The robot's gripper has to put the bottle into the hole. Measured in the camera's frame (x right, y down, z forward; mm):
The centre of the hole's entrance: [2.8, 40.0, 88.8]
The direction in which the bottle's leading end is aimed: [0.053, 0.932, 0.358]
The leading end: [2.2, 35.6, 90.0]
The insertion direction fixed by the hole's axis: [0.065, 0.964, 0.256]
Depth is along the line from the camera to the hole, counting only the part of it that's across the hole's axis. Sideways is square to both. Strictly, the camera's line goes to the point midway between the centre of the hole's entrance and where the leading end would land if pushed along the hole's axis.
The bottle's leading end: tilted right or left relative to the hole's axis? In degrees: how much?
1° left
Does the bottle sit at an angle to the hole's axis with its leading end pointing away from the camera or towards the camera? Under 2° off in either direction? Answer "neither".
away
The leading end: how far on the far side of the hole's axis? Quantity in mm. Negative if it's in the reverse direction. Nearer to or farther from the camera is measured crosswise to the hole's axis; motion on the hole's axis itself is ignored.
2.3
